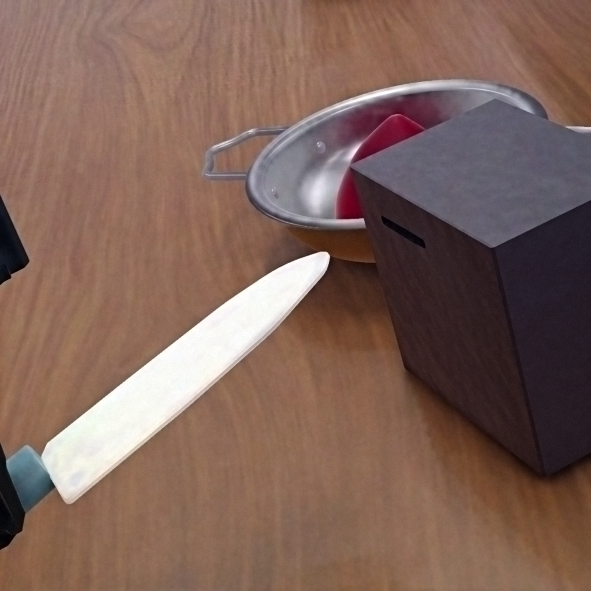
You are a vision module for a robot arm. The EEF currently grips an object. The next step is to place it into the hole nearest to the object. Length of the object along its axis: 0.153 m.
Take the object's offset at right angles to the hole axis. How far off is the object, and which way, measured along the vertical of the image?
3.0 mm toward the top

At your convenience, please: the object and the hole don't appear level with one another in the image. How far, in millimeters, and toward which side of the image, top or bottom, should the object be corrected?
Toward the bottom, 3.0 mm

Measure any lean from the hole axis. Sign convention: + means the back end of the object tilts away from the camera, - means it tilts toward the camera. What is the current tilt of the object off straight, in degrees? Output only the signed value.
+8

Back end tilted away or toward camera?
away

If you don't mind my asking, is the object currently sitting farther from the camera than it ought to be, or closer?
closer

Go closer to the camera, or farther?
Farther.

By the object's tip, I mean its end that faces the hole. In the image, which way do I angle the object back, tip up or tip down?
Tip down

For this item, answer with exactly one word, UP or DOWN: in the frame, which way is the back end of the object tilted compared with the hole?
DOWN
